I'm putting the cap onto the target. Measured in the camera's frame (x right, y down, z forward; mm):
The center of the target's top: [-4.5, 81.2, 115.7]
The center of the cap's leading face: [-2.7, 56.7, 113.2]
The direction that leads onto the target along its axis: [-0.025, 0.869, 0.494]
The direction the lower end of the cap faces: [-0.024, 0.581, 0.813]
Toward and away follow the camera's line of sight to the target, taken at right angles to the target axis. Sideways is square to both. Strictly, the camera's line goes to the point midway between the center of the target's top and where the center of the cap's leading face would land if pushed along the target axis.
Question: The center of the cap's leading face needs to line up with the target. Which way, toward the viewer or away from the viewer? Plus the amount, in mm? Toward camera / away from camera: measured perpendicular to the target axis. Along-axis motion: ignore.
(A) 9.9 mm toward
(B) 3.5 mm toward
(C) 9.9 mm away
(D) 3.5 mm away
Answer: A
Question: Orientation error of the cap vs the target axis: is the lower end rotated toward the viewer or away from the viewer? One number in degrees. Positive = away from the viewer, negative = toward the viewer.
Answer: 25
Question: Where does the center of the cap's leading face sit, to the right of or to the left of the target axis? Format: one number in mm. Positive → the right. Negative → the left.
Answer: 1.4
